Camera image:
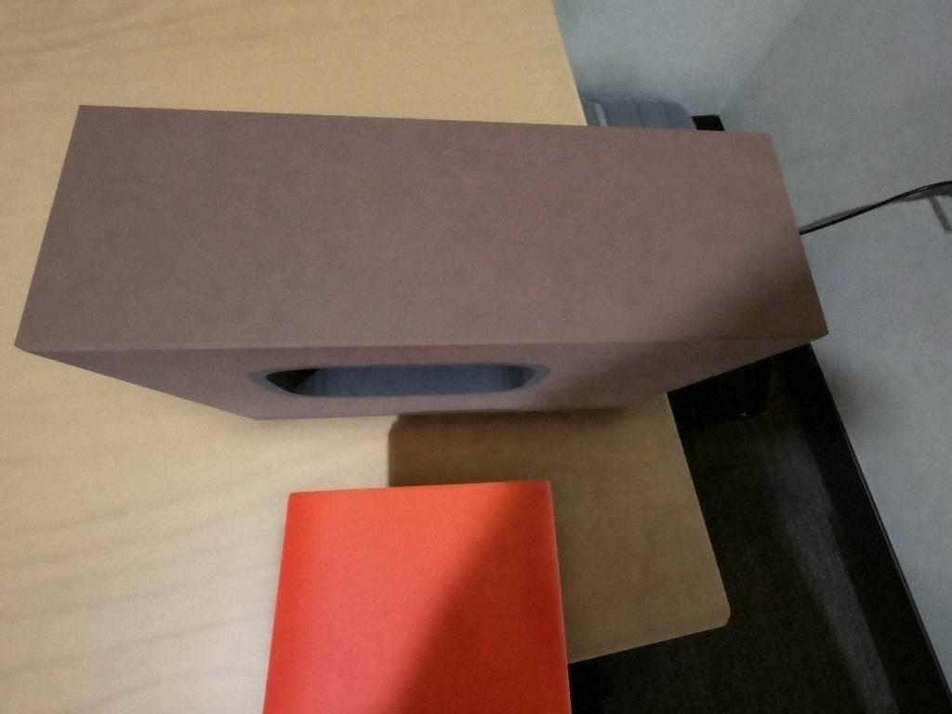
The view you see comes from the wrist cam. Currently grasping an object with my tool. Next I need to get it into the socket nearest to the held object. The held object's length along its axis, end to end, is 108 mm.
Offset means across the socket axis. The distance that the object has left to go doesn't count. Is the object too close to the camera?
No.
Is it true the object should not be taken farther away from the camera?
Yes
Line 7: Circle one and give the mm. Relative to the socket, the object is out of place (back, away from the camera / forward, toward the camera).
Back, away from the camera, 1.9 mm
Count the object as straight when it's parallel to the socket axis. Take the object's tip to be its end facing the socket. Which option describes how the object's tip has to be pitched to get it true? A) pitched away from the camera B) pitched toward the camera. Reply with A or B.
B
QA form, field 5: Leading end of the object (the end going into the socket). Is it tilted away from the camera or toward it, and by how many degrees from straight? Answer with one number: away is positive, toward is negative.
5°
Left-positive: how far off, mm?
-2.6 mm
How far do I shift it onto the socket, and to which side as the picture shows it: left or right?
2.6 mm to the left
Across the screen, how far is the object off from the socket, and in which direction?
2.6 mm to the right
